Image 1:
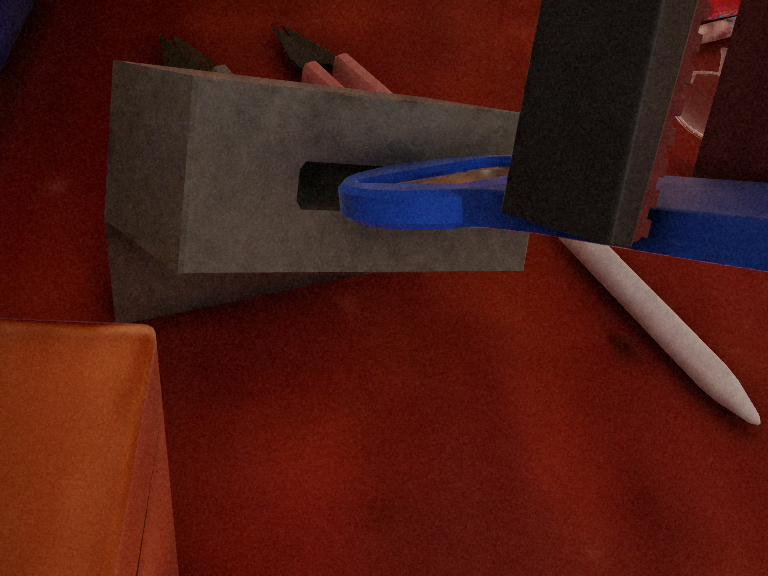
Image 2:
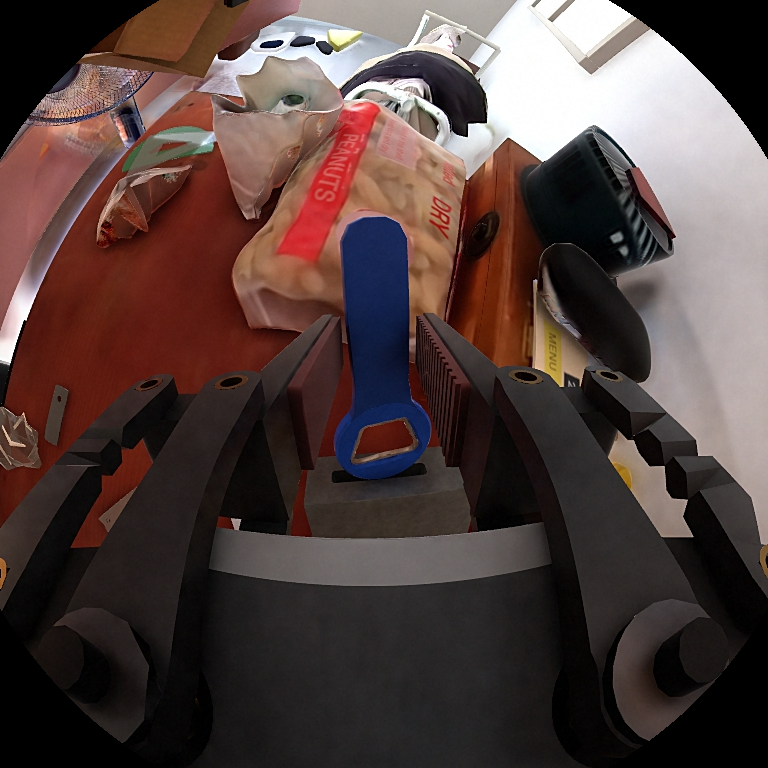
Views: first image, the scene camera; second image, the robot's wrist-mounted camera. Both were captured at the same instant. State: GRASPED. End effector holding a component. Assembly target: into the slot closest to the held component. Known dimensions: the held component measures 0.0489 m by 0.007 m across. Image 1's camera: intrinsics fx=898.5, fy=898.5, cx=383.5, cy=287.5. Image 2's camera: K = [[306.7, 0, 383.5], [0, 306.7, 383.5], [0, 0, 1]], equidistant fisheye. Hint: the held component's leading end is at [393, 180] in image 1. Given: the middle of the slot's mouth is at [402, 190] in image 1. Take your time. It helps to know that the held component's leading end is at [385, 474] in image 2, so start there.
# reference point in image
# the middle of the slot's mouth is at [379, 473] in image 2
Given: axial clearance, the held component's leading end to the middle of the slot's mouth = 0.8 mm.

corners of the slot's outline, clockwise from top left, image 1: [300, 160], [496, 174], [490, 216], [295, 209]
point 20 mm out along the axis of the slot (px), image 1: [454, 207]
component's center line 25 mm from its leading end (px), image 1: [463, 188]
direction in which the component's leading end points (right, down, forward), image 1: [-0.55, -0.16, 0.82]
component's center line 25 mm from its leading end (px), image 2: [383, 439]
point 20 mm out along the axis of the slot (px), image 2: [377, 443]
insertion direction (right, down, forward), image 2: [0.03, 0.91, 0.41]
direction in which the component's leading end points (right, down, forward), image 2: [0.04, 0.86, 0.50]
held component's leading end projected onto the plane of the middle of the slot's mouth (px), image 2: [385, 475]
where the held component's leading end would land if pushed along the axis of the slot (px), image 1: [391, 179]
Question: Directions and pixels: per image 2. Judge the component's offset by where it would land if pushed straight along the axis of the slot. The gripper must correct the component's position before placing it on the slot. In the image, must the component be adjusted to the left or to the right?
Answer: To the left
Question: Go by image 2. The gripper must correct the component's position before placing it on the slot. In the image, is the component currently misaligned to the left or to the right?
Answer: To the right
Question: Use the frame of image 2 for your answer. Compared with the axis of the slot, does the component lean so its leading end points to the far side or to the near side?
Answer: far side
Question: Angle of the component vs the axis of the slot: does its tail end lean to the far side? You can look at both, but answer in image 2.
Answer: no
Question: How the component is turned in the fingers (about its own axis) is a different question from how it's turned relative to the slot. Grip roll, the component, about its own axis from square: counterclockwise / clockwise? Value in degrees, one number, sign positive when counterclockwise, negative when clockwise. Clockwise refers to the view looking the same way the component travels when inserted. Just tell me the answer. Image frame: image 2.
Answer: 17
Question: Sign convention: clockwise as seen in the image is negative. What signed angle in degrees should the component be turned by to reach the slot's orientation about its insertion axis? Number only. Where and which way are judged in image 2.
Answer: -11
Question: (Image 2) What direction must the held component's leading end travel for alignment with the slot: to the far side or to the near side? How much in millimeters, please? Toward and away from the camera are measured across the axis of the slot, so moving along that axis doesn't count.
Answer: far side, 2 mm
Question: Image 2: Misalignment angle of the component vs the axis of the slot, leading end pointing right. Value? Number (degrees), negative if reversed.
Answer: 1
